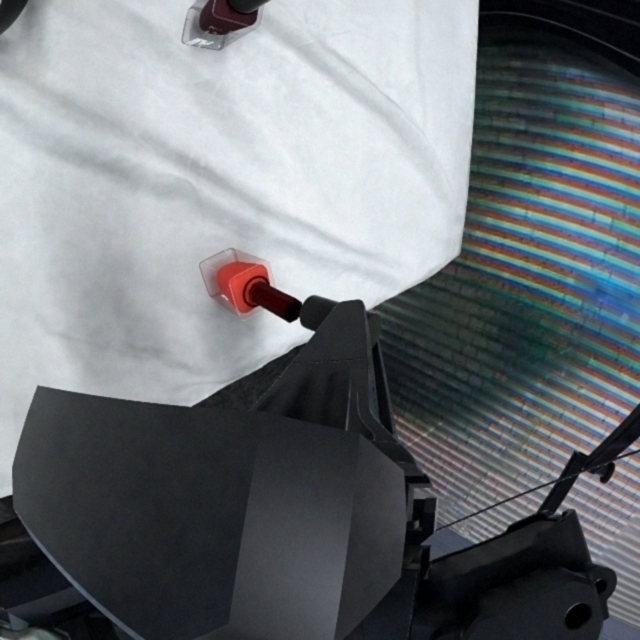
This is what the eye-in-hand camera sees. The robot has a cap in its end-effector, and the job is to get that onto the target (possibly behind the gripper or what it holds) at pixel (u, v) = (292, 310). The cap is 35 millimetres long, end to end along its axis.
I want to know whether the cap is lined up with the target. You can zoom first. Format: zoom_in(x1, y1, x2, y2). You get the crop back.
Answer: zoom_in(240, 240, 390, 390)
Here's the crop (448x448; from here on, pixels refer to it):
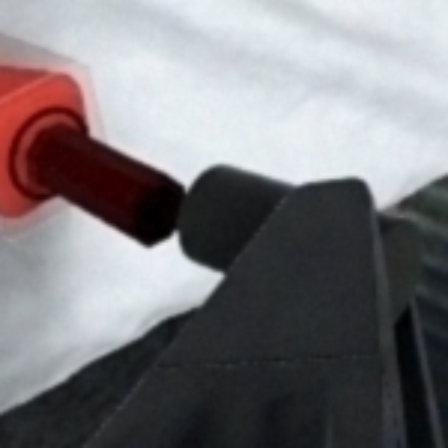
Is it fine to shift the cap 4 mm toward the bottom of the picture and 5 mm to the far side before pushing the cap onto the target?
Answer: No. That move goes the wrong way. Swing the cap's rear end 6.3° toward the bottom of the picture and 2.9° to the near side, pivoting on its leading end. Move the cap 4 mm toward the bottom of the picture and 5 mm to the near side. Then slide it straight on.
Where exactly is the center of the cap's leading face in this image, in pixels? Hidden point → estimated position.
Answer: (212, 214)
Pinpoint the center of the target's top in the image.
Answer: (157, 211)
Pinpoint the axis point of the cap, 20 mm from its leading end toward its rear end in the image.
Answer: (311, 248)
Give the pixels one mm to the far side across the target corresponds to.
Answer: 4.3
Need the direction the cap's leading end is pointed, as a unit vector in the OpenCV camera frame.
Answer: [-0.76, -0.27, 0.59]
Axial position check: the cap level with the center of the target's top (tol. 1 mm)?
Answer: No
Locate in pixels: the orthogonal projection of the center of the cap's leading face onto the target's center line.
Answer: (182, 225)
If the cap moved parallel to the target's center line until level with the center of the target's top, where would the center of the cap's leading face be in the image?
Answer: (186, 201)
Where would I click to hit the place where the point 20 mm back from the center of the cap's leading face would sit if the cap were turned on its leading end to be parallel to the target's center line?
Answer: (302, 259)
